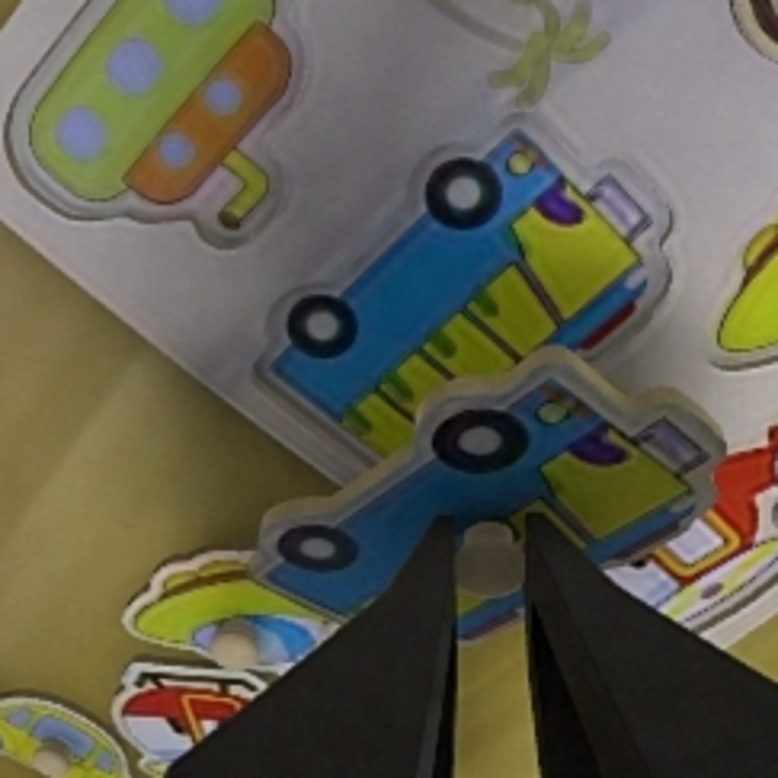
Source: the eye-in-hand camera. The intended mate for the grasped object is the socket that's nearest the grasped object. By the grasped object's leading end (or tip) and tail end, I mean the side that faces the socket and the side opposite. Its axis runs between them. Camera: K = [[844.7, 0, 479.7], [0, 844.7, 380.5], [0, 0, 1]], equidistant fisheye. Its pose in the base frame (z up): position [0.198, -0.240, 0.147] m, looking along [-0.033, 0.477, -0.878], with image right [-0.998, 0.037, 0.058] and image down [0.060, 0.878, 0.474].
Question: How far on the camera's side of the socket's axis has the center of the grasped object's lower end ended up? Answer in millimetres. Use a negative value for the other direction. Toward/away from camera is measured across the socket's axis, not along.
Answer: -22.0

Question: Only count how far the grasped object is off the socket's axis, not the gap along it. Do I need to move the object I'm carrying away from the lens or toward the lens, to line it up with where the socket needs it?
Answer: I need to move it toward the lens.

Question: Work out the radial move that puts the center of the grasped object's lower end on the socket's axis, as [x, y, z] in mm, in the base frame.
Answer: [0.0, -22.0, 0.0]

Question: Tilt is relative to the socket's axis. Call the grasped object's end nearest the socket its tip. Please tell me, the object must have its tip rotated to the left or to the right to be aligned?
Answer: To the left.

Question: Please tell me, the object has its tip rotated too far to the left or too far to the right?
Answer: Too far to the right.

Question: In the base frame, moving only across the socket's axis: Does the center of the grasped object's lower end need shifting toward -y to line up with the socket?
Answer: yes

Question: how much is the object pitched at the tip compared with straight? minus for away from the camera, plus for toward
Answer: +15°

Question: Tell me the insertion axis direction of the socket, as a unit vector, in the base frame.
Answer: [0.00, 0.00, -1.00]

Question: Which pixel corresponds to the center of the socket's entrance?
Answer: [469, 311]

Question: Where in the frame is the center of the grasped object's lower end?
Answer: [484, 516]

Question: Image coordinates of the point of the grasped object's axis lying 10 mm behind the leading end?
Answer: [487, 566]

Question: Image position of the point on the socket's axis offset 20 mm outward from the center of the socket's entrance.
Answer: [475, 361]

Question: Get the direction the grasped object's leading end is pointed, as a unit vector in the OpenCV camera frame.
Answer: [-0.04, -0.69, 0.73]
